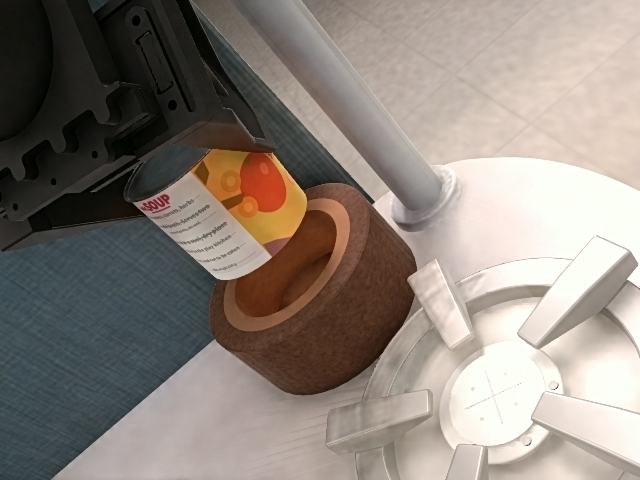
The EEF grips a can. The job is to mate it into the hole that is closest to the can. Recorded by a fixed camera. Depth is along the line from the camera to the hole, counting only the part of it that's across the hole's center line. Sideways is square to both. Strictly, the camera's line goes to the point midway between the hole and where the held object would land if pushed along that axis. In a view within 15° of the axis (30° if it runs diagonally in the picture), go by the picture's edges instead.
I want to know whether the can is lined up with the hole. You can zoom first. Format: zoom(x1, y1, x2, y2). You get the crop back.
zoom(110, 70, 380, 340)
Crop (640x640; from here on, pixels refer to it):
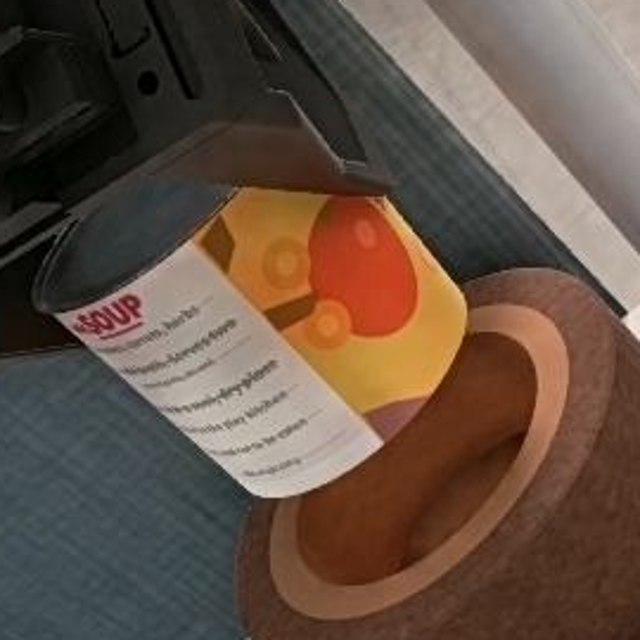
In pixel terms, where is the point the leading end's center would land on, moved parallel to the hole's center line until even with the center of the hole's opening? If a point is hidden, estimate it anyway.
x=422, y=451
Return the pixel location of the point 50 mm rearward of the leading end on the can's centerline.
x=182, y=207
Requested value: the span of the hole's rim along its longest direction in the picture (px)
311 px
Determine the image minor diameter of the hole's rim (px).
161 px
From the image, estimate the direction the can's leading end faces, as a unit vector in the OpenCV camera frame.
[0.57, 0.65, 0.50]
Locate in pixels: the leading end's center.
x=349, y=384
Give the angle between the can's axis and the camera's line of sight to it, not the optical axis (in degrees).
64 degrees
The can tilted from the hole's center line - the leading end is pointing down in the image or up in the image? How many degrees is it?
down, 4 degrees
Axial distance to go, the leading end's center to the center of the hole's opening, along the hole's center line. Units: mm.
23.7 mm
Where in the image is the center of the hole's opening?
x=412, y=453
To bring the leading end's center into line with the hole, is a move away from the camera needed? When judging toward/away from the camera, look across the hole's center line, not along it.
yes
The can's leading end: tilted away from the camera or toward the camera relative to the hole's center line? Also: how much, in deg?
toward, 2 degrees
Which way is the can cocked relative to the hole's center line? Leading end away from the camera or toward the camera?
toward
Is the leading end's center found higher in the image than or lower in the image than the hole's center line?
higher
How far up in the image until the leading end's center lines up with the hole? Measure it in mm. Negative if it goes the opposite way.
-1.8
